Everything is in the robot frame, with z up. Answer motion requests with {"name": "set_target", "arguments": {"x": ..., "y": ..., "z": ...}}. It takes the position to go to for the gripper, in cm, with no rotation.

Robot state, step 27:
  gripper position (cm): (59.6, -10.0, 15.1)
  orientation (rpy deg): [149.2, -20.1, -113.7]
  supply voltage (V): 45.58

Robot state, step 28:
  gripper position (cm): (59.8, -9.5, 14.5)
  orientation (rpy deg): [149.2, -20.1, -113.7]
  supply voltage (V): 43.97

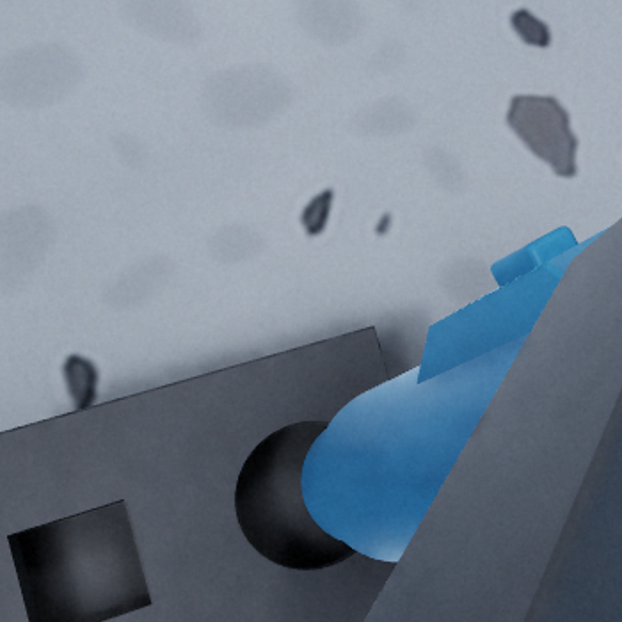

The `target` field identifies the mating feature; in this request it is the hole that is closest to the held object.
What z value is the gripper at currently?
14.5
